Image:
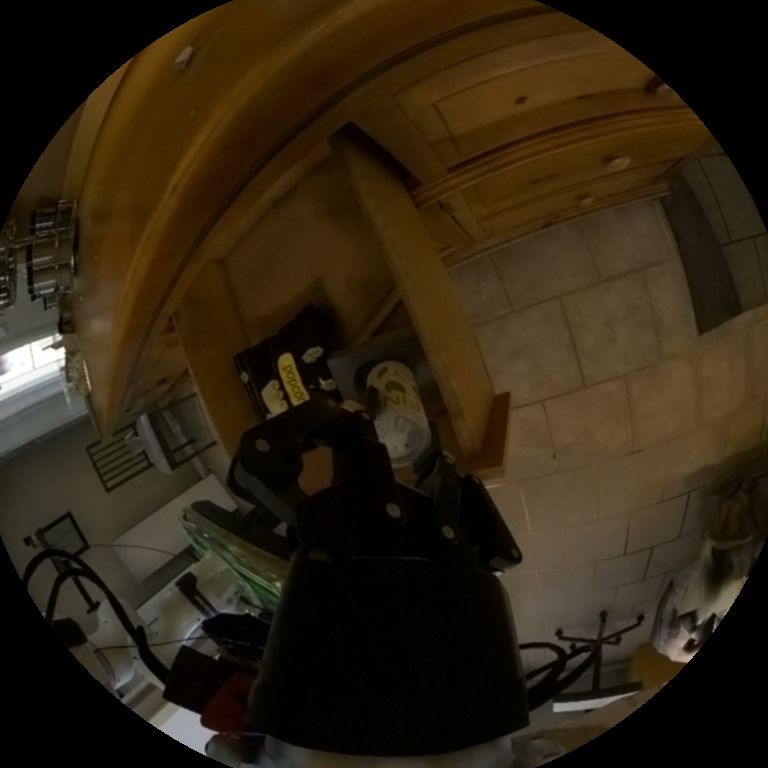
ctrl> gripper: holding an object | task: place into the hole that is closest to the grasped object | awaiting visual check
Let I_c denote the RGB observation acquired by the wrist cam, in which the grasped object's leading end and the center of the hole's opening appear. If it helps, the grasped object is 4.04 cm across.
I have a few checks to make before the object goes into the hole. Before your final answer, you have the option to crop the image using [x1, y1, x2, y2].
[310, 350, 460, 500]
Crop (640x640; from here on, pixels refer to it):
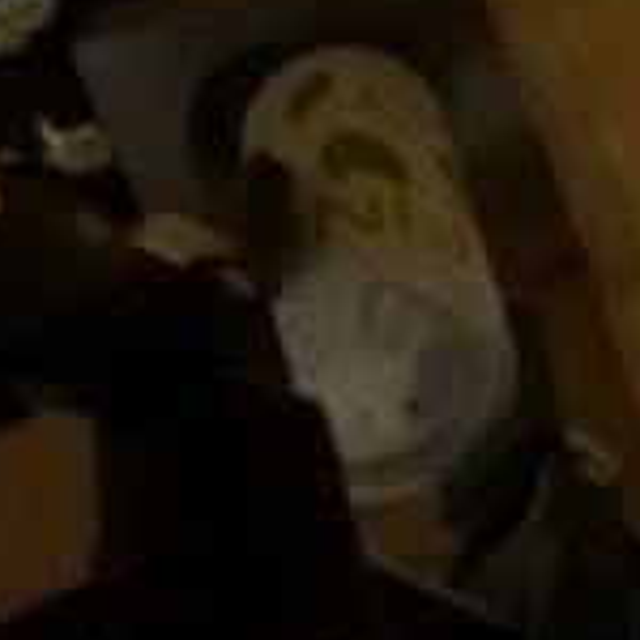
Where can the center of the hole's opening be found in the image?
(288,140)
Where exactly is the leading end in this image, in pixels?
(343,138)
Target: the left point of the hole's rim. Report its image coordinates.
(184,121)
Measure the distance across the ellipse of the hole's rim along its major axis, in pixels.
211 px
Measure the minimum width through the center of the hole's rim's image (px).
189 px
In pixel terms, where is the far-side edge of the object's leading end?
(327,225)
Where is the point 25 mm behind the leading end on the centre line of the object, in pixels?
(349,188)
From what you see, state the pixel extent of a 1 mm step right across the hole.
4.7
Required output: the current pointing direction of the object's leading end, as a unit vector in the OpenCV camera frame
[-0.02, -0.38, 0.93]
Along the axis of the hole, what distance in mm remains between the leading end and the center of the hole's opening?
9.6 mm
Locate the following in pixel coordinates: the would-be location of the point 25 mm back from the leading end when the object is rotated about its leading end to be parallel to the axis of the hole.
(336,196)
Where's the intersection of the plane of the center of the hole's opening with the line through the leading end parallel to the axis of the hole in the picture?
(346,118)
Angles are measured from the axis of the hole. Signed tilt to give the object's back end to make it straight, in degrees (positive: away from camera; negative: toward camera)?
+5°
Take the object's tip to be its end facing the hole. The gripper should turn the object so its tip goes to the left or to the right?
So the tip goes to the right.
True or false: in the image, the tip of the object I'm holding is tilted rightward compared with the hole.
False
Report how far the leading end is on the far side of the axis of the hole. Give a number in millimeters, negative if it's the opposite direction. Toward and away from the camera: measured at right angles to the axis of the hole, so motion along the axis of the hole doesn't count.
-7.4
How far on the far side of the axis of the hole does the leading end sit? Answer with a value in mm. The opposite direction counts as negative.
-7.4
